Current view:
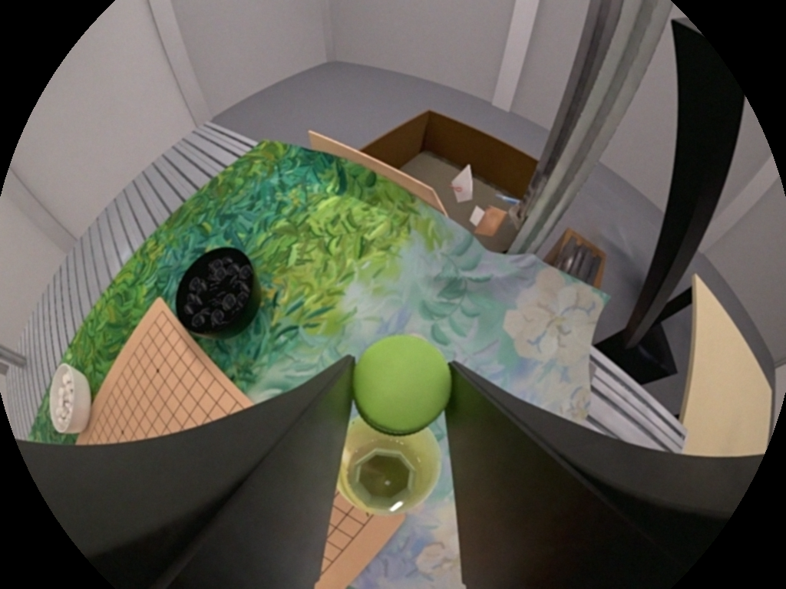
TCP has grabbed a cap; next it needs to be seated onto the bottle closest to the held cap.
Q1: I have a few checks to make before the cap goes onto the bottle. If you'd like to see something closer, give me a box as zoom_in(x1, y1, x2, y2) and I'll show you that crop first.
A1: zoom_in(160, 179, 570, 589)
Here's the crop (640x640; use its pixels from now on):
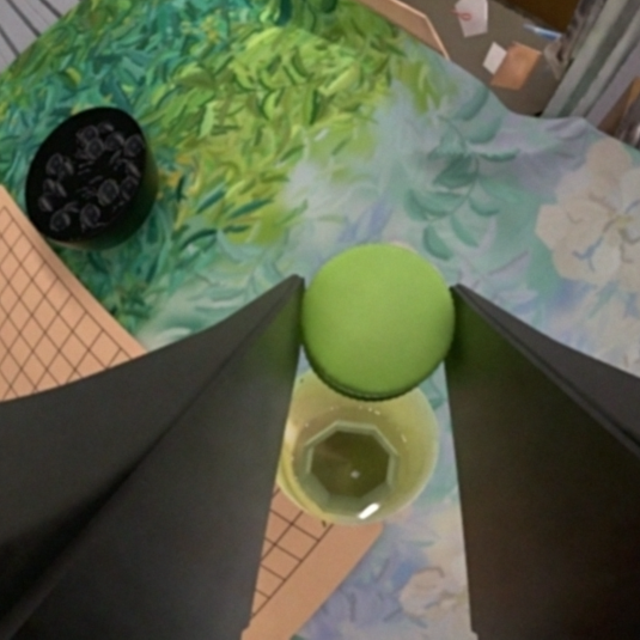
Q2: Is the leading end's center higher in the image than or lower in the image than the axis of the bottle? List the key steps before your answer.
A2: Leading end at (373, 330), bottle at (349, 472)
Gap along the axis ≈ 16.5 mm
Pushed straight on, it lands at (370, 337)
Its miss has a component of 136.5 px toward the top of the picture
Scale that way ≈ 3.72 px/mm
Offset = 136.5 / 3.72 = 36.7 mm
Answer: Higher
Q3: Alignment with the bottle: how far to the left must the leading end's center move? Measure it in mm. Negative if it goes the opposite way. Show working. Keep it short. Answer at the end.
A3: Leading end at (373, 330), bottle at (349, 472)
Gap along the axis ≈ 16.5 mm
Pushed straight on, it lands at (370, 337)
Its miss has a component of 21.1 px to the right
Scale that way ≈ 3.9 px/mm
Offset = 21.1 / 3.9 = 5.4 mm
Answer: +5.4
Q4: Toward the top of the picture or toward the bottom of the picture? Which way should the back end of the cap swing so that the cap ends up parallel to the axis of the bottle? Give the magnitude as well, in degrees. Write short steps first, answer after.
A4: Leading end at (373, 330)
10 mm back along its center line: (375, 324)
If it were straight, that would be at (374, 325)
The difference has a component of 0.6 px toward the top of the picture
At about 4.75 px/mm, that's 0.6 / 4.75 = 0.1 mm
Its back end leans asin(0.1 / 10) = 1° that way, so its leading end points toward the bottom of the picture
Answer: Down, 1 degree
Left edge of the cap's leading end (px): (299, 328)
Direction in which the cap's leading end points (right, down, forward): [-0.04, 0.45, 0.89]
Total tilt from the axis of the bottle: 2 degrees
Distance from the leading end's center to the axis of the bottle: 37.1 mm
